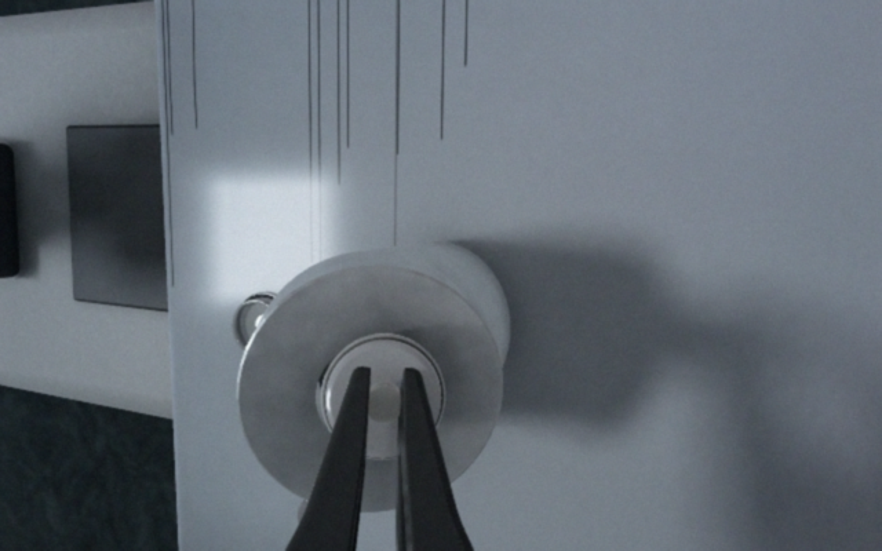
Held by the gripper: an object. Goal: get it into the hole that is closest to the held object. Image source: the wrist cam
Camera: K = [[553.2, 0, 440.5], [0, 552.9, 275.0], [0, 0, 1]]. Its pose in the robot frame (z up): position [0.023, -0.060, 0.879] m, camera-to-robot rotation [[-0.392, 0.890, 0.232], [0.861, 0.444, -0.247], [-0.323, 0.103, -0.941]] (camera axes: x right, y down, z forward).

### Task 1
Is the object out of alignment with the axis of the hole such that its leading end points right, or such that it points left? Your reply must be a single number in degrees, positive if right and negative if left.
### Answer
1

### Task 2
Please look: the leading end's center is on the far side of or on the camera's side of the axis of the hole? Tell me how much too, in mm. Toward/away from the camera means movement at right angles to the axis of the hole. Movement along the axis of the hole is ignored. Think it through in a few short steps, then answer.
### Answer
Leading end at [383, 393], hole at [375, 395]
Gap along the axis ≈ 7.7 mm
Pushed straight in, it lands at [381, 381]
Its miss has a component of 13.4 px towards the camera
Scale that way ≈ 3.57 px/mm
Offset = 13.4 / 3.57 = 3.8 mm
Answer: Camera's side, 3.8 mm

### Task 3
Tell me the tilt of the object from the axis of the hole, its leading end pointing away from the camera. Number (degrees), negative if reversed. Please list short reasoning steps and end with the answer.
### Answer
If it were straight, the object would be seen about 25° from end-on
It's seen about 8° from end-on
Its rear end leans 25 - 8 = 17° towards the camera, so its leading end points away from the camera
Answer: 17

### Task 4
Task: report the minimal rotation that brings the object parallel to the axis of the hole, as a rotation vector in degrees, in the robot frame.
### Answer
[-8, 12, -7]

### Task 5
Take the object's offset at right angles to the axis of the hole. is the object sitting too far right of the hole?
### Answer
yes

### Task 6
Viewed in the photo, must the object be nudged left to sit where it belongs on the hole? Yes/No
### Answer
Yes

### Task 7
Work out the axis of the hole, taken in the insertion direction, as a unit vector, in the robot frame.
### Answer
[0.10, -0.47, -0.88]

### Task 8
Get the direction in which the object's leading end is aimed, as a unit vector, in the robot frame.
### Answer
[0.33, -0.31, -0.89]

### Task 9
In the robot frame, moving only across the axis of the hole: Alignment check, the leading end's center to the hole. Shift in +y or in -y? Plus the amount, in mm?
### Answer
0.0 mm

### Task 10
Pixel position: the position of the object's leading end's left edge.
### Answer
[322, 402]

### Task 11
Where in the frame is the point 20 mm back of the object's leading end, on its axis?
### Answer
[384, 407]

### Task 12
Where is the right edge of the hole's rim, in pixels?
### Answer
[432, 387]

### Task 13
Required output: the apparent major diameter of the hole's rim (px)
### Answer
118 px

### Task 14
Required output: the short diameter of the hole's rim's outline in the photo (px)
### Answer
107 px

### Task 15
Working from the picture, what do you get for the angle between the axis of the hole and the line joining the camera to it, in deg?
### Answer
25 degrees

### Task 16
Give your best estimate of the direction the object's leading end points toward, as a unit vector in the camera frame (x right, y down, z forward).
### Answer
[-0.11, 0.07, 0.99]

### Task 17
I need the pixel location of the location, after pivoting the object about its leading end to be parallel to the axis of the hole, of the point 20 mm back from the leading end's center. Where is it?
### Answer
[389, 433]

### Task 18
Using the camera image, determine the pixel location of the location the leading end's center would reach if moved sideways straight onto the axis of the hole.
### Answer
[376, 409]

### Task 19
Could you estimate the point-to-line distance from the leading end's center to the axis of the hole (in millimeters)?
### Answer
4.4 mm
